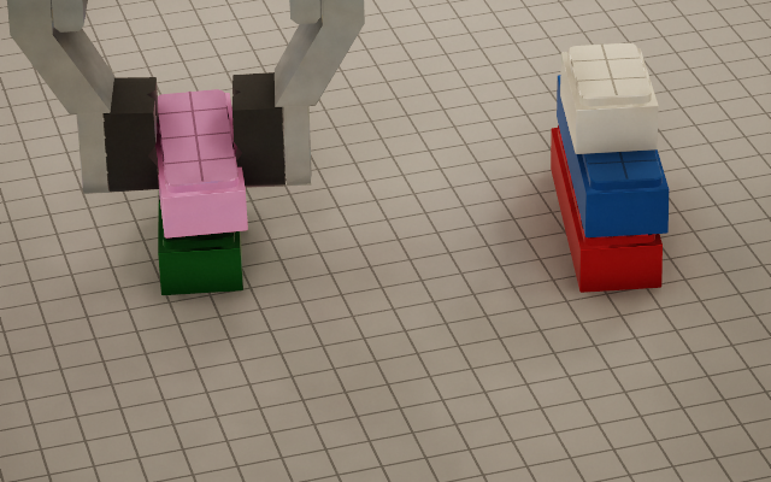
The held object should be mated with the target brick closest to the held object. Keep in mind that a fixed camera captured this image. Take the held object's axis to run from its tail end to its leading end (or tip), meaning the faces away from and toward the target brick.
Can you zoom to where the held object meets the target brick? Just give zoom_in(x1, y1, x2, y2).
zoom_in(110, 80, 310, 280)
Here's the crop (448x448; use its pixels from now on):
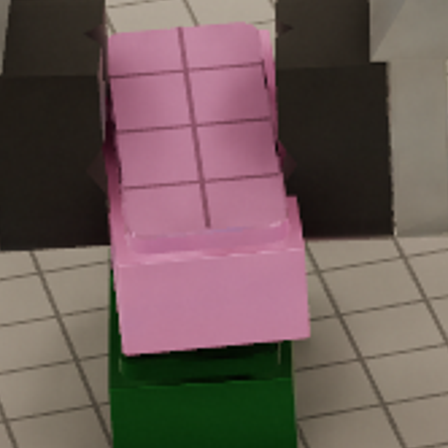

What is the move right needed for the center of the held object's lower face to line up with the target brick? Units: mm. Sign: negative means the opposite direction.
-0.5

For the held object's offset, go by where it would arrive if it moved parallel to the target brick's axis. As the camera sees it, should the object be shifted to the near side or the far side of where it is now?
the far side

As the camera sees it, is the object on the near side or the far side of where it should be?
the near side

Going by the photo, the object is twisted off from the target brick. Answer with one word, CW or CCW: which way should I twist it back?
CW

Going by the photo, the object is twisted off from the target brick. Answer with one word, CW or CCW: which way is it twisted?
CCW

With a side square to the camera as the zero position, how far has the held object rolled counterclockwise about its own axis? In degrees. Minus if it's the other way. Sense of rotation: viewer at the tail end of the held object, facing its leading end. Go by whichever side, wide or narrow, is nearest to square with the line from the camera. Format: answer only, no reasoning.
3

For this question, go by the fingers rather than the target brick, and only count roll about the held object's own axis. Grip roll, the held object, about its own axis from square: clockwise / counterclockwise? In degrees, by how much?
counterclockwise, 5°

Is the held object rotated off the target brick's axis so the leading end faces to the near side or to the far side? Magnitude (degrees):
far side, 7°

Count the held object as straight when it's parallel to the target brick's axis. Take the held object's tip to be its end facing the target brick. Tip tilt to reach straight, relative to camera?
7° toward the camera.

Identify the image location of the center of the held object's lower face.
(200, 233)

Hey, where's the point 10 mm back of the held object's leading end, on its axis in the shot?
(194, 140)

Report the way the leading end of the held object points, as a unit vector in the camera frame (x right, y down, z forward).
[0.01, 0.78, 0.63]

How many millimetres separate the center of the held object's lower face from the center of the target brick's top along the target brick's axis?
5.2 mm

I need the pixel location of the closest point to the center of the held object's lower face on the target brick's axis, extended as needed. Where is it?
(193, 217)

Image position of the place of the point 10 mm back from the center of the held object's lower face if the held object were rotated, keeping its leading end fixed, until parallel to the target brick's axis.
(193, 132)

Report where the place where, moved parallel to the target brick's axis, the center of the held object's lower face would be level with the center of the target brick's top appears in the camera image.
(204, 284)
